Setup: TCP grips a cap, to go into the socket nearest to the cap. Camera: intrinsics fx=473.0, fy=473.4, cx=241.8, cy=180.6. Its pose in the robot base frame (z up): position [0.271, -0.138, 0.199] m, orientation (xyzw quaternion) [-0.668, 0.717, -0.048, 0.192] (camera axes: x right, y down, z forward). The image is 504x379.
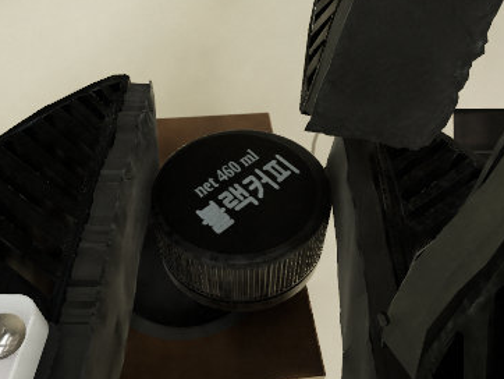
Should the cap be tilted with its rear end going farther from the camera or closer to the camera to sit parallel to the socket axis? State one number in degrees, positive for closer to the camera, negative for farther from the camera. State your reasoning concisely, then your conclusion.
Leading end at (241, 238)
10 mm back along its center line: (242, 213)
If it were straight, that would be at (243, 216)
The difference has a component of 2.7 px farther from the camera
At about 3.58 px/mm, that's 2.7 / 3.58 = 0.8 mm
Its rear end leans asin(0.8 / 10) = 5° that way, so its leading end points closer to the camera
Answer: 5
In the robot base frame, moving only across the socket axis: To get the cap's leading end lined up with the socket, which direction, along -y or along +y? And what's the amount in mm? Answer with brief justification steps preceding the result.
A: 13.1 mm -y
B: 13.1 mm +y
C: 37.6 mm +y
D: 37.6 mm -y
Move right ≈ -13.4 mm, along [0.01, -0.97, -0.26]
Move farther from the camera ≈ 1.3 mm, along [0.95, 0.09, -0.31]
y: -13.4 × -0.97 + 1.3 × 0.09 = 13.1 mm
Answer: B
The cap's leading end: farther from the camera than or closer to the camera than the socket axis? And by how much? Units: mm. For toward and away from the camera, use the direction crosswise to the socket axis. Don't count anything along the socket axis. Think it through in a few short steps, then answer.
Leading end at (241, 238), socket at (189, 250)
Gap along the axis ≈ 7.2 mm
Pushed straight in, it lands at (240, 253)
Its miss has a component of 4.4 px closer to the camera
Scale that way ≈ 3.38 px/mm
Offset = 4.4 / 3.38 = 1.3 mm
Answer: closer, 1.3 mm
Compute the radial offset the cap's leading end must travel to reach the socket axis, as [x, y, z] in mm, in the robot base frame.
[1.1, 13.1, 3.1]
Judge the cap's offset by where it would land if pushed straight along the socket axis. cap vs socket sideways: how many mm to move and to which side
13.4 mm, left
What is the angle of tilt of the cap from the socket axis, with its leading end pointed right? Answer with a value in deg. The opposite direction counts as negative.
1
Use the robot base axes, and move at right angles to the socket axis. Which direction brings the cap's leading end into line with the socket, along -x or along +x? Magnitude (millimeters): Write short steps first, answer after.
Move right ≈ -13.4 mm, along [0.01, -0.97, -0.26]
Move farther from the camera ≈ 1.3 mm, along [0.95, 0.09, -0.31]
x: -13.4 × 0.01 + 1.3 × 0.95 = 1.1 mm
Answer: +x, 1.1 mm
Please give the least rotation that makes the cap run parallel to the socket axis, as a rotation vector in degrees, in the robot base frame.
[1, -4, -1]
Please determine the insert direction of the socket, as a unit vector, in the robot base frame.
[-0.32, 0.24, -0.92]
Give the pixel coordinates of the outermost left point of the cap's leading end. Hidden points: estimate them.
(160, 242)
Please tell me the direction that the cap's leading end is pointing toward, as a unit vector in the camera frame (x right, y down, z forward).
[-0.01, 0.68, 0.73]
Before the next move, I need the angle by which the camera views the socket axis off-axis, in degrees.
30 degrees
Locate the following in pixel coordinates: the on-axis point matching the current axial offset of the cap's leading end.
(187, 236)
